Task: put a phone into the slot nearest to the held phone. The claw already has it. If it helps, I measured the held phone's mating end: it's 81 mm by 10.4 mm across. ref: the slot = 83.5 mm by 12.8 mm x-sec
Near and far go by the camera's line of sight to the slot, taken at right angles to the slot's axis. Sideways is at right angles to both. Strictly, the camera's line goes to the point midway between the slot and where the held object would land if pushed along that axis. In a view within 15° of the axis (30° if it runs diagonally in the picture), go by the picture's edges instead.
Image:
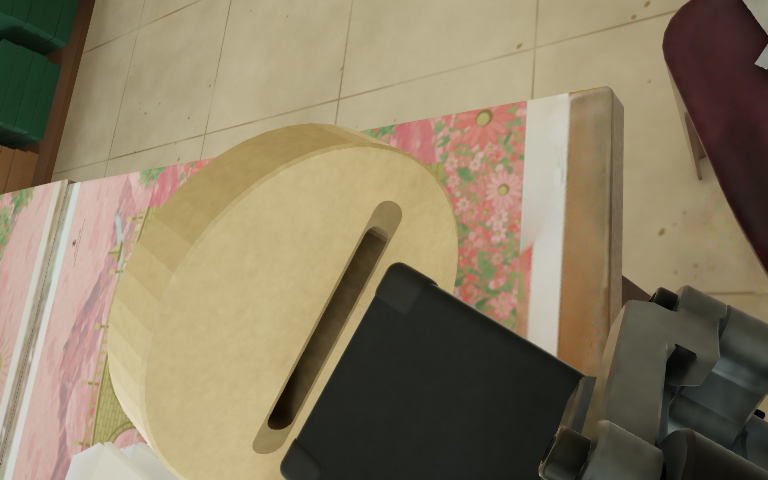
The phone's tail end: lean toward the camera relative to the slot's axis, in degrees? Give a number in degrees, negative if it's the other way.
-0.4

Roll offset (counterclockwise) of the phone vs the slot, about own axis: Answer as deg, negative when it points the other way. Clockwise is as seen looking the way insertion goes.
-1.3

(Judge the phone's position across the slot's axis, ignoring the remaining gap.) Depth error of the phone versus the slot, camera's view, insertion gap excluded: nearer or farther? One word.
nearer

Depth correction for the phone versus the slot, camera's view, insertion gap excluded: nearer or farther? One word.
farther

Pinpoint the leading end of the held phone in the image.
[338, 365]

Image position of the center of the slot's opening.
[328, 329]

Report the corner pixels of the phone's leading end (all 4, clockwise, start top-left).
[388, 258], [401, 265], [290, 468], [274, 467]

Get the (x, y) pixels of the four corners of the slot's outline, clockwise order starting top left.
[371, 222], [391, 232], [287, 430], [262, 428]

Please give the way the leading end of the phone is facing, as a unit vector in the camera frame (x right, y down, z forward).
[-0.67, -0.38, 0.64]

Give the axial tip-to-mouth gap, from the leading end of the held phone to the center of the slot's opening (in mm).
19.7

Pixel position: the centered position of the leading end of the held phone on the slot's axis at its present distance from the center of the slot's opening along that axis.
[363, 356]

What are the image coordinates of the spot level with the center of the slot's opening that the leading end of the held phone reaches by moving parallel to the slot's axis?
[303, 337]

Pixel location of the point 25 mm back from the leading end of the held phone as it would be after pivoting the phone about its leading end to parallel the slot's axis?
[389, 406]
